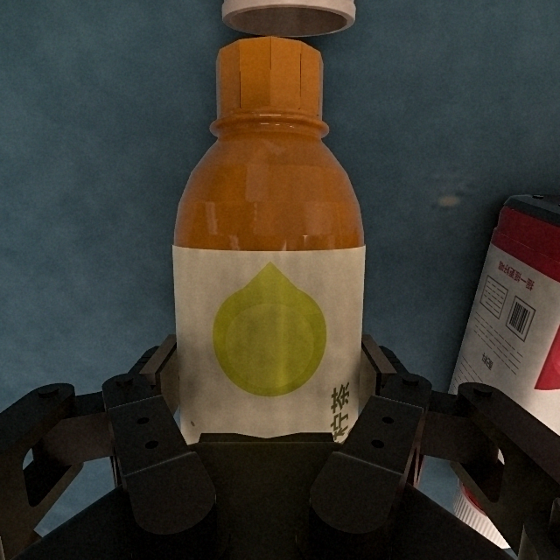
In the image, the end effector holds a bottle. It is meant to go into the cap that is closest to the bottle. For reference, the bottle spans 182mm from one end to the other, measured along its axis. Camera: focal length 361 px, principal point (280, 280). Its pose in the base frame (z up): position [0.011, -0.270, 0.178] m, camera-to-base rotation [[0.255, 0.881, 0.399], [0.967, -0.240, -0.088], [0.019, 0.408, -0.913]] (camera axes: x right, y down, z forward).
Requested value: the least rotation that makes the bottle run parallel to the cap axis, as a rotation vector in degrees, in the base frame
[4, 14, 0]
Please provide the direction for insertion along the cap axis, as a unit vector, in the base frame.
[-0.96, 0.26, 0.00]
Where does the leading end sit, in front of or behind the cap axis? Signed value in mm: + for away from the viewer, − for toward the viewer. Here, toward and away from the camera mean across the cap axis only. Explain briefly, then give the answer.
Leading end at (269, 62), cap at (288, 23)
Gap along the axis ≈ 10.6 mm
Pushed straight in, it lands at (269, 24)
Its miss has a component of 1.1 px away from the viewer
Scale that way ≈ 0.76 px/mm
Offset = 1.1 / 0.76 = 1.4 mm
So: 1.4
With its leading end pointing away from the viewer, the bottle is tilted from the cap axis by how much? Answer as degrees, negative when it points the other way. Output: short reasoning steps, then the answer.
If it were straight, the bottle would be seen about 83° from end-on
It's seen about 69° from end-on
Its rear end leans 83 - 69 = 14° toward the viewer, so its leading end points away from the viewer
So: 14
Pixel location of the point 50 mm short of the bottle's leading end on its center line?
(269, 215)
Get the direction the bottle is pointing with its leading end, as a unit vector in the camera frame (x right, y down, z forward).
[0.00, -0.99, -0.17]
